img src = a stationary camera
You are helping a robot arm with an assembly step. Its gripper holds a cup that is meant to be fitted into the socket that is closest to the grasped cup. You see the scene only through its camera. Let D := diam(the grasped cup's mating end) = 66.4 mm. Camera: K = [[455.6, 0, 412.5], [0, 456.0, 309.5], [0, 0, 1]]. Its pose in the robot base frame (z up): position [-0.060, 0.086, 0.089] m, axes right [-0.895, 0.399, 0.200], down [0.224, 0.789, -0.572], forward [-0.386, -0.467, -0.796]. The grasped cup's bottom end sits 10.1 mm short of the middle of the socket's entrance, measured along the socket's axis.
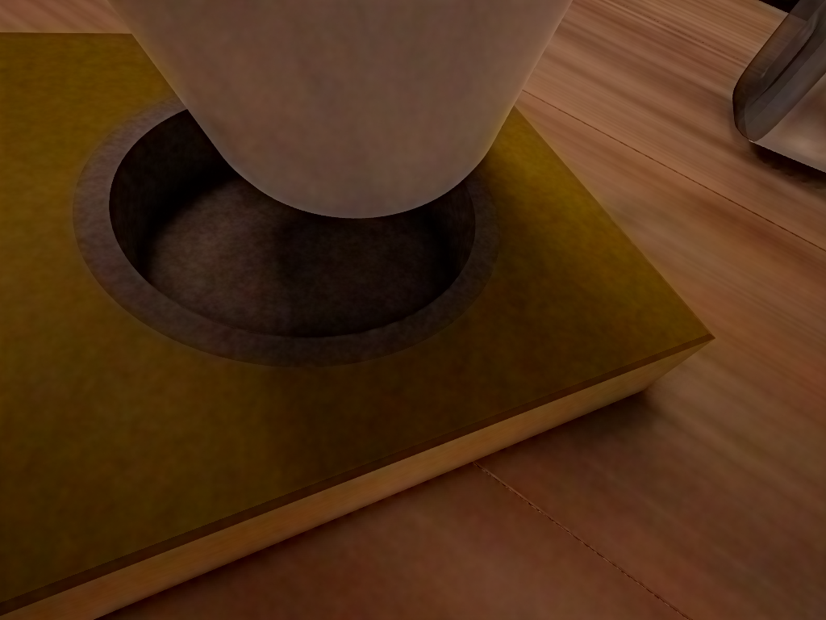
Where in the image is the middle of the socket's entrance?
(309, 190)
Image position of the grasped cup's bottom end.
(356, 96)
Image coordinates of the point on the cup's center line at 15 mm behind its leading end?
(352, 32)
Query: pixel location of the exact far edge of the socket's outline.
(319, 95)
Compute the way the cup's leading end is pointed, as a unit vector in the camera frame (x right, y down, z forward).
[-0.07, 0.35, 0.94]
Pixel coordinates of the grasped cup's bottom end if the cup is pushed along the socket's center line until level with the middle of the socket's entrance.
(352, 138)
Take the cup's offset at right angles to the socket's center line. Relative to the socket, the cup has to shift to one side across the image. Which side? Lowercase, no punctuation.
left
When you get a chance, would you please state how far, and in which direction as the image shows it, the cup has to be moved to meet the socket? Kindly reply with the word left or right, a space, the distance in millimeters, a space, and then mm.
left 8.3 mm
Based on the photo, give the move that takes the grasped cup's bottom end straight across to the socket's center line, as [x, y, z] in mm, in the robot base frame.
[14.6, 15.4, 0.0]
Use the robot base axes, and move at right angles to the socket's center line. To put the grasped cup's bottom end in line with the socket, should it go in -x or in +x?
+x
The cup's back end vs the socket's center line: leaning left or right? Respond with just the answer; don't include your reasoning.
left
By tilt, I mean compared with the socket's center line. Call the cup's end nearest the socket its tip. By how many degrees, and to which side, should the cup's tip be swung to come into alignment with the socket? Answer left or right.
8 degrees, left
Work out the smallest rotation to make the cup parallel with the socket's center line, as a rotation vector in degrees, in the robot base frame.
[11, -13, 0]
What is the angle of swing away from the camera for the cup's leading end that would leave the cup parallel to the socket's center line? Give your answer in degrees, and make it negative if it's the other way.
-15
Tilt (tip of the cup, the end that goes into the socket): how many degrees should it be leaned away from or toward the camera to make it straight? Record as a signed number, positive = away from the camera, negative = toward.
-15°
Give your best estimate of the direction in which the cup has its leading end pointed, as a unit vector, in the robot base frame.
[-0.22, -0.19, -0.96]
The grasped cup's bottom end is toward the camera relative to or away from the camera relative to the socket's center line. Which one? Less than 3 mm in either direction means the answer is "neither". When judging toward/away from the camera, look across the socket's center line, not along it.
away
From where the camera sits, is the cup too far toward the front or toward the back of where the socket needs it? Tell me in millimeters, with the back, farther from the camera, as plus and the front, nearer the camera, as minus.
+19.5 mm
